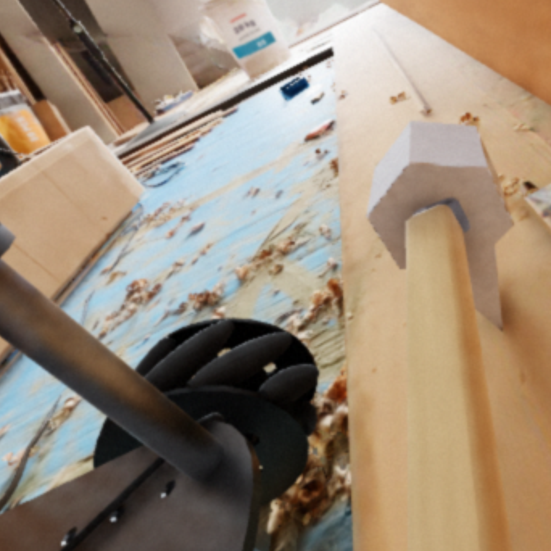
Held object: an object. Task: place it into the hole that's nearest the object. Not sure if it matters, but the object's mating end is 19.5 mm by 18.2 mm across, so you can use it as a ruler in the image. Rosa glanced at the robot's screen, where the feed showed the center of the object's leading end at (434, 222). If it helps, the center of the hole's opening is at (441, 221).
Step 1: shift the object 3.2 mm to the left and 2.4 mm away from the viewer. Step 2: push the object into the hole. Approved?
Not yet. That move goes the wrong way. Tilt the object's rear end 3° toward the viewer, pivoting on its leading end. Move the object 3.2 mm to the right and 2.4 mm away from the viewer. Then guide it straight in.
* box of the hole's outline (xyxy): [409, 194, 473, 246]
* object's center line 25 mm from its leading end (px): (437, 268)
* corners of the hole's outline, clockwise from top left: (409, 213), (455, 194), (473, 229), (428, 246)
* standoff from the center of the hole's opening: 3.8 mm
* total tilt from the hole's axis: 3°
